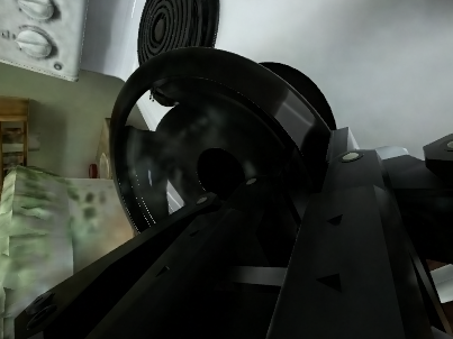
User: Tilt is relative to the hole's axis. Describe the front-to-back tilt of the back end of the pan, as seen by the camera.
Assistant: Leaning toward the camera
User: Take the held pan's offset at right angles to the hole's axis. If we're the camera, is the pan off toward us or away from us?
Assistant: toward us
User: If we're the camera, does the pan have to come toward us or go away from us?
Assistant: away from us
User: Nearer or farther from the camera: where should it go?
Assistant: farther
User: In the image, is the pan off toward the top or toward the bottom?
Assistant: Bottom
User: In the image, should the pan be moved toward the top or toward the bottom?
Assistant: Top
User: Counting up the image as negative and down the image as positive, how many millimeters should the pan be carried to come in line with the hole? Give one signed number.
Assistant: -26.7 mm
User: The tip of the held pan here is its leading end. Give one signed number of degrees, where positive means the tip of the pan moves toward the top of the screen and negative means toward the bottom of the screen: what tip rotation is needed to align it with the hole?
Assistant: -17
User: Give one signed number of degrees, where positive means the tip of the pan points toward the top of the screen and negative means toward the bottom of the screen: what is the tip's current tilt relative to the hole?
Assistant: 17
